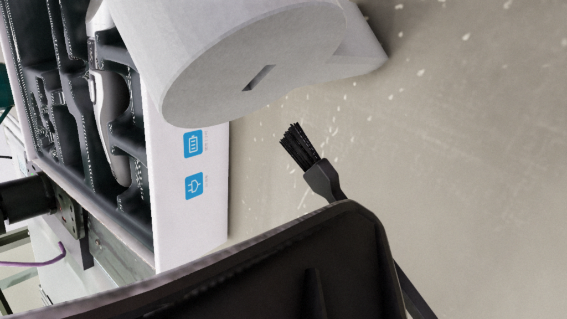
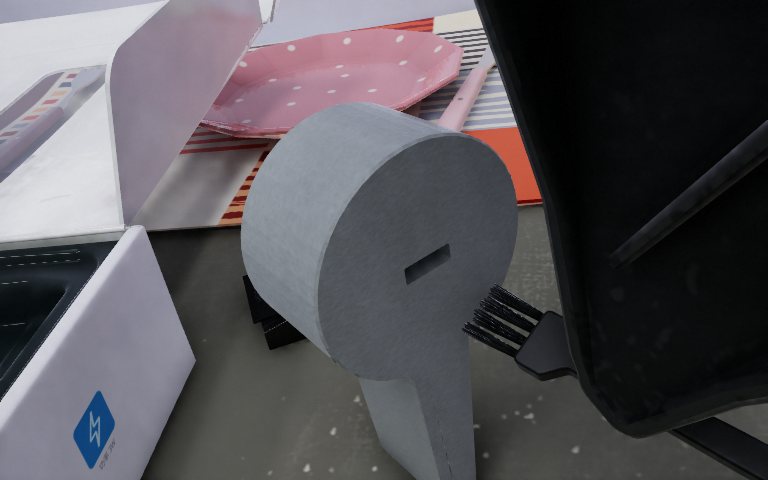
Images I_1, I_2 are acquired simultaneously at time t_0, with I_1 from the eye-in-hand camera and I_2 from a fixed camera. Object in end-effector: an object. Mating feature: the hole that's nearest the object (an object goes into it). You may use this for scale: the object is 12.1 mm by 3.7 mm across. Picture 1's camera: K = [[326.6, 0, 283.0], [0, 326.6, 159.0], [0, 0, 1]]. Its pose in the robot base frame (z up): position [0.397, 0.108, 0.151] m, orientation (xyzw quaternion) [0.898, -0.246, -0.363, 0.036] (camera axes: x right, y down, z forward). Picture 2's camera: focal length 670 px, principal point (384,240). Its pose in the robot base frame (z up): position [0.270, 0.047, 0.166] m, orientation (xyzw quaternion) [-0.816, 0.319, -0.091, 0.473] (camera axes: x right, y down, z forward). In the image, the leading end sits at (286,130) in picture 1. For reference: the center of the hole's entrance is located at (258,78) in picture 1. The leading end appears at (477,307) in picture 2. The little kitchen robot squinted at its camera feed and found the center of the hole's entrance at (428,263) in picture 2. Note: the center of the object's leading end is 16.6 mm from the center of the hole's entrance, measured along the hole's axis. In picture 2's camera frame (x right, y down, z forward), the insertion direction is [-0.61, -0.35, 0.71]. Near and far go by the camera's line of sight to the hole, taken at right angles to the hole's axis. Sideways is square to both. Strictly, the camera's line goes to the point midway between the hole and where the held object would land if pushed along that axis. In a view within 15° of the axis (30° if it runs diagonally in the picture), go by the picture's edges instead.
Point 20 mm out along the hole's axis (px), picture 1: (291,139)
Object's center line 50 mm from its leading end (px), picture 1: (395,277)
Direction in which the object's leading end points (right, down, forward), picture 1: [-0.58, -0.80, 0.12]
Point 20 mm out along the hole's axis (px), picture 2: (495,302)
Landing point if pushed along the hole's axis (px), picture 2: (423,275)
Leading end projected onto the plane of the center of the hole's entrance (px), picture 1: (259,81)

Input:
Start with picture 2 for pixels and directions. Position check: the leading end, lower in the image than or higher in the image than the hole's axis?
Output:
Lower

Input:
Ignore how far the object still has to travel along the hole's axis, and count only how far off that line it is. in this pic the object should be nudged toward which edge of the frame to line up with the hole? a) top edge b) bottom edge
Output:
a

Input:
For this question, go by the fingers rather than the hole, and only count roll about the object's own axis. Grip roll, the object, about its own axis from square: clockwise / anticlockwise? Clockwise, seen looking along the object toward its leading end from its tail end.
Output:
Anticlockwise

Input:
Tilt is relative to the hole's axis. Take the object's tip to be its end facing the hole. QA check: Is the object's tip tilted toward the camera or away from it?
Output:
The tip is tilted 8° toward the camera.

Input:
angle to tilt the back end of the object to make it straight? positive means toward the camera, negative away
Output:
+8°

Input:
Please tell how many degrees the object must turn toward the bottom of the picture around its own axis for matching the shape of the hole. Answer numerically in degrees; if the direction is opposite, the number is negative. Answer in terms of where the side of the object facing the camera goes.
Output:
-23

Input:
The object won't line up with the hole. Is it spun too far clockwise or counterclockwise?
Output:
It's spun 23° too far counterclockwise.

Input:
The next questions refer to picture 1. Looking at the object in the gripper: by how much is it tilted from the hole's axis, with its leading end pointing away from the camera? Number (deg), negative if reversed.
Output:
0

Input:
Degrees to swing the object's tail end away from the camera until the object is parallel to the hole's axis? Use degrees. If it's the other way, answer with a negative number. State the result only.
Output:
0

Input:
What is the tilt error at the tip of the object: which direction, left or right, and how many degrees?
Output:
Left, 8°
